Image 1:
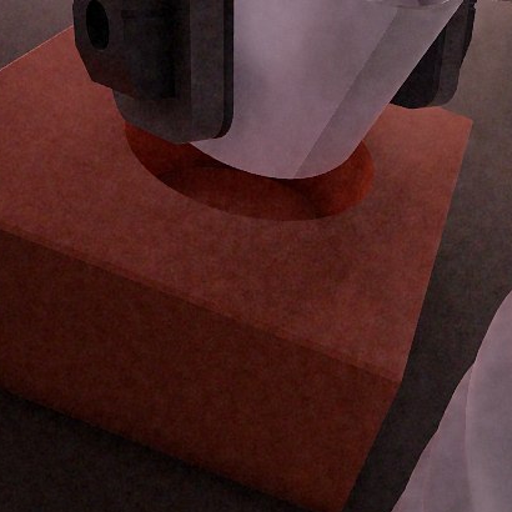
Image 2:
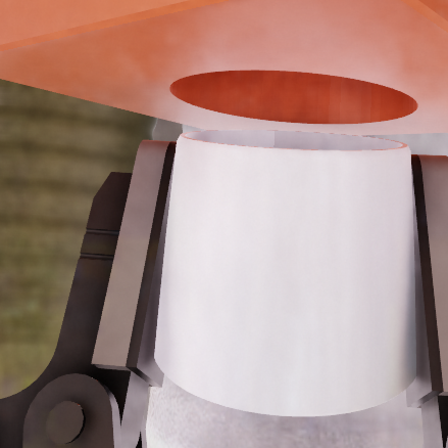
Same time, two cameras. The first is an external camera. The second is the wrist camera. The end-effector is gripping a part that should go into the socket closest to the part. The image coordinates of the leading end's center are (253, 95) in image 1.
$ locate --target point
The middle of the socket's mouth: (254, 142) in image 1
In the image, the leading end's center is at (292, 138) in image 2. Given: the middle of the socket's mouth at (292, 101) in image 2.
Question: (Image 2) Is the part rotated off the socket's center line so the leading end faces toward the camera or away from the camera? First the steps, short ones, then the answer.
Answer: If it were straight, the part would be seen about 82° from end-on
It's seen about 95° from end-on
Its back end leans 95 - 82 = 13° away from the camera, so its leading end points toward the camera
Answer: Toward
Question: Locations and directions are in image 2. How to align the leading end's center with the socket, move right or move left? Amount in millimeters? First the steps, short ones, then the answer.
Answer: Leading end at (292, 138), socket at (292, 101)
Gap along the axis ≈ 7.1 mm
Pushed straight in, it lands at (295, 97)
Its miss has a component of 3.3 px right
Scale that way ≈ 5.61 px/mm
Offset = 3.3 / 5.61 = 0.6 mm
Answer: Left, 0.6 mm
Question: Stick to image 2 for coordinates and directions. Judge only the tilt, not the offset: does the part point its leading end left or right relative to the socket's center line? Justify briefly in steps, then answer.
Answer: Leading end at (292, 138)
30 mm back along its center line: (286, 315)
If it were straight, that would be at (279, 325)
The difference has a component of 5.8 px right
At about 6.08 px/mm, that's 5.8 / 6.08 = 1.0 mm
Its back end leans asin(1.0 / 30) = 2° that way, so its leading end points left
Answer: Left
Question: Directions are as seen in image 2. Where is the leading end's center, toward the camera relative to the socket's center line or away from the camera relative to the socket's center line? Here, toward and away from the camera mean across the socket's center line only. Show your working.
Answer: Image 2: leading end at (292, 138), socket at (292, 101)
Image 1: leading end at (253, 95), socket at (254, 142)
Let g be the gap along the axis, d the offset away from image 2's camera, and s the offset to the right in image 2
s ≈ 0.6 mm
In image 2 it looks 6.2 mm out along the axis: 0.98 g + 0.2 d = 6.2
In image 1 it looks -1.9 mm across the axis (right is positive): 0.64 d + 0.77 s = -1.9
Solving: g = 7.1 mm, d = -3.7 mm
Answer: Toward
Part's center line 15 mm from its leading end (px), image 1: (285, 25)
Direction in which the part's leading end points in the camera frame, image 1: [-0.41, 0.60, 0.69]
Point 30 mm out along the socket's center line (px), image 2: (279, 276)
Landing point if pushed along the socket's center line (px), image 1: (246, 131)
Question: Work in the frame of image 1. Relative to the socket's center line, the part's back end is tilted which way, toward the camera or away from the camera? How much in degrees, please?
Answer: Toward, 9°
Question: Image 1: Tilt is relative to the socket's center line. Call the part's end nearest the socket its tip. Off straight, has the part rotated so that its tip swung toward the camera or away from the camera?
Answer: Away from the camera
